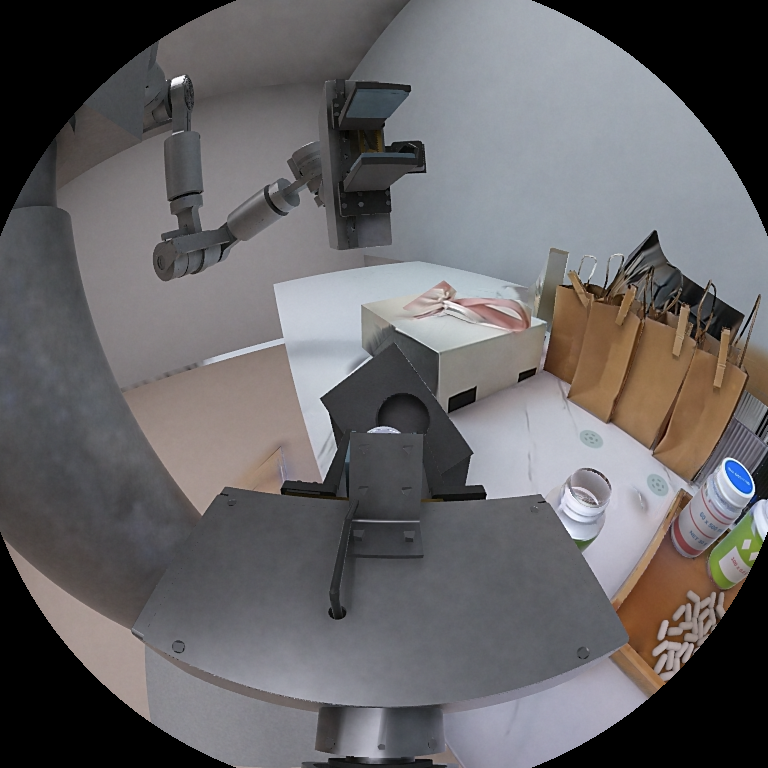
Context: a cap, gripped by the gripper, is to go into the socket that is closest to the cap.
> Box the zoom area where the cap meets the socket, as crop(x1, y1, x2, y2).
crop(330, 350, 500, 520)
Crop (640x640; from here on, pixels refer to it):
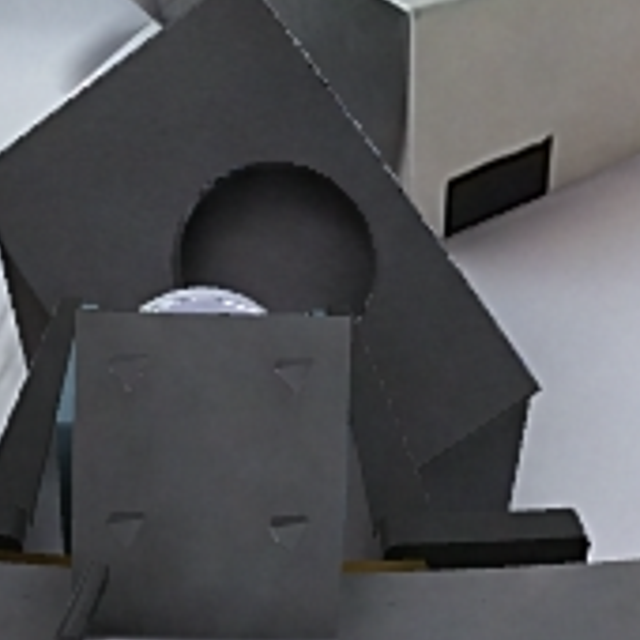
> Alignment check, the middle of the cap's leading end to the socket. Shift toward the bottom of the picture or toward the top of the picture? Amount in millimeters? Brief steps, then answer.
Leading end at (201, 384), socket at (272, 264)
Gap along the axis ≈ 7.3 mm
Pushed straight in, it lands at (208, 376)
Its miss has a component of 114.0 px toward the bottom of the picture
Scale that way ≈ 4.99 px/mm
Offset = 114.0 / 4.99 = 22.8 mm
So: 22.8 mm up
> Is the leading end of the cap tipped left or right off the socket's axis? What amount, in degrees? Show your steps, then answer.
Leading end at (201, 384)
10 mm back along its center line: (201, 397)
If it were straight, that would be at (191, 396)
The difference has a component of 10.2 px right
At about 5.37 px/mm, that's 10.2 / 5.37 = 1.9 mm
Its rear end leans asin(1.9 / 10) = 11° that way, so its leading end points left
So: 11° left
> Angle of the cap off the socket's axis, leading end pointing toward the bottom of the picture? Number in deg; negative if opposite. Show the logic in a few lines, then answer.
Leading end at (201, 384)
10 mm back along its center line: (201, 397)
If it were straight, that would be at (191, 396)
The difference has a component of 1.0 px toward the bottom of the picture
At about 5.25 px/mm, that's 1.0 / 5.25 = 0.2 mm
Its rear end leans asin(0.2 / 10) = 1° that way, so its leading end points toward the top of the picture
So: -1
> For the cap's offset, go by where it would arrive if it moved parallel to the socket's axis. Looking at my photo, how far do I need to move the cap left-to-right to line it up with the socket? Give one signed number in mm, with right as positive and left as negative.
+12.7 mm
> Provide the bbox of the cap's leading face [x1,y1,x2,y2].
[103, 288, 299, 476]
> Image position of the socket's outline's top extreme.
(272, 161)
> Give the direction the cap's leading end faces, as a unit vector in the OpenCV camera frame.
[-0.01, 0.00, 1.00]
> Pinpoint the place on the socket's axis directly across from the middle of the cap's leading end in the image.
(267, 268)
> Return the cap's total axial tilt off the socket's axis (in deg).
11
